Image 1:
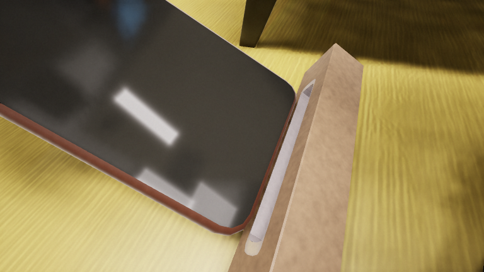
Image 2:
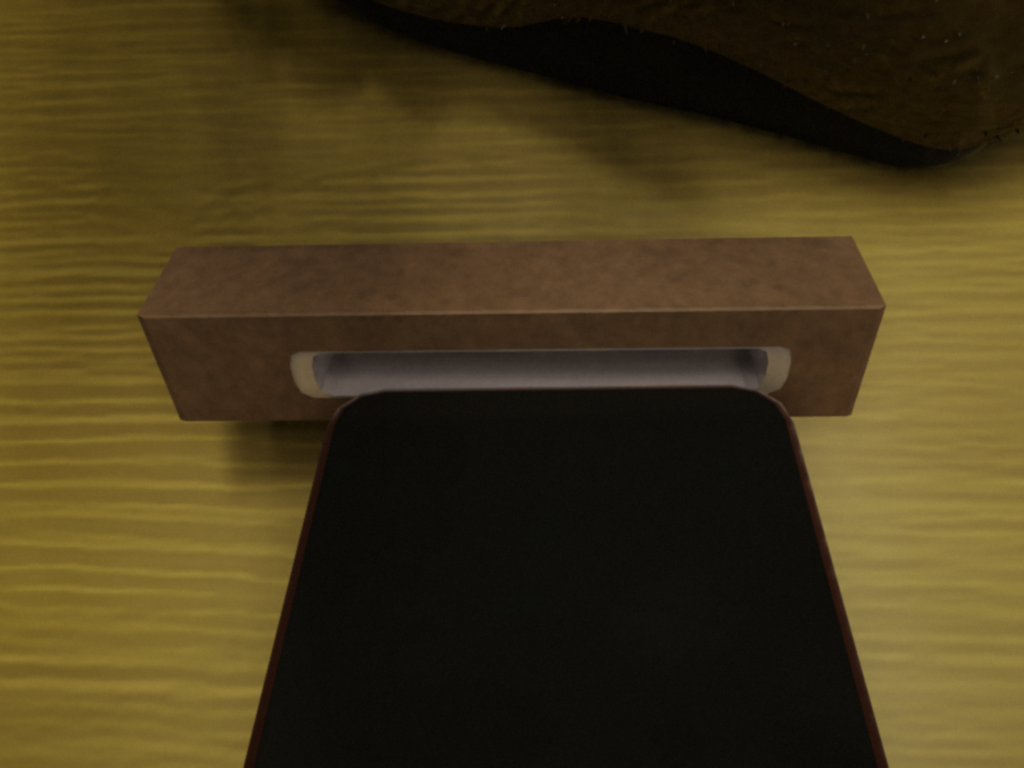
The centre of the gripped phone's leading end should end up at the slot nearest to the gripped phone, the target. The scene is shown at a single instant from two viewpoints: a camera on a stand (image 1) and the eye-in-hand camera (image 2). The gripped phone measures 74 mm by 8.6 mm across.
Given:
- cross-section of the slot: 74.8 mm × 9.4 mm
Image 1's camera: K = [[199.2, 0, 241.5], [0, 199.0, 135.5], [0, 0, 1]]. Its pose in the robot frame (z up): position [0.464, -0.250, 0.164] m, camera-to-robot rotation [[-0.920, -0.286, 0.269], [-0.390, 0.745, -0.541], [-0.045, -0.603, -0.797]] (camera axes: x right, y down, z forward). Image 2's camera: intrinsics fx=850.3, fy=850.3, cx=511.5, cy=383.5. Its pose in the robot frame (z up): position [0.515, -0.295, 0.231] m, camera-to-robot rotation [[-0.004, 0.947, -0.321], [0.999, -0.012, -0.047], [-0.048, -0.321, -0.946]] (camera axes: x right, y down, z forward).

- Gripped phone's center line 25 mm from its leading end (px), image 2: [557, 523]
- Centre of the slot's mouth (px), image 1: [287, 145]
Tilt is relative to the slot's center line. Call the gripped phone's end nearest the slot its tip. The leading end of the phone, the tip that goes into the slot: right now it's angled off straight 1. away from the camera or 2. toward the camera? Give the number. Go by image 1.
2
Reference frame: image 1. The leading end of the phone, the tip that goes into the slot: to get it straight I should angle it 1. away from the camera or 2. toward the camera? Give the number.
1
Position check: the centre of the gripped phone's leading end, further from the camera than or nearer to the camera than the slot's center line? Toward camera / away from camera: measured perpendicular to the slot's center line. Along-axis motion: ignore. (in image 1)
Further
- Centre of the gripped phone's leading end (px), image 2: [556, 399]
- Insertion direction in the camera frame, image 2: [0.03, -0.67, 0.74]
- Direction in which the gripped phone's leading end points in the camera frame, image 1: [0.84, 0.52, 0.10]
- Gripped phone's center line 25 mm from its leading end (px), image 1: [222, 118]
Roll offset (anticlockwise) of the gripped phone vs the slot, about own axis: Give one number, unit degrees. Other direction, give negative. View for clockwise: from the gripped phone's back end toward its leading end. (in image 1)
1
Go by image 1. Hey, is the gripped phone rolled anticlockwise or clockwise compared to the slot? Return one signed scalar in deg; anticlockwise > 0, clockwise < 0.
1
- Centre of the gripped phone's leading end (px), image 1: [275, 151]
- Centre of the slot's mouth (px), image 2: [537, 373]
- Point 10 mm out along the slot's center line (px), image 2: [537, 415]
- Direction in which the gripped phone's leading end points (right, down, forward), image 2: [0.03, -0.71, 0.70]
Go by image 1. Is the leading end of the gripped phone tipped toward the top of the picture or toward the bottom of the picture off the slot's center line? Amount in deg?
2° up
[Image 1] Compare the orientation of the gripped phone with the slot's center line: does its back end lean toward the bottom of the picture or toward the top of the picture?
Down
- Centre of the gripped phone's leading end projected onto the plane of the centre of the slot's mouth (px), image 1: [280, 154]
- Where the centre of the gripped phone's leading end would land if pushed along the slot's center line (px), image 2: [556, 389]
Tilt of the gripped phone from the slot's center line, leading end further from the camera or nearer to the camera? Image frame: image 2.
Nearer
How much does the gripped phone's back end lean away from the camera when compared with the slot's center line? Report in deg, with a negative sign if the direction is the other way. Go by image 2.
3
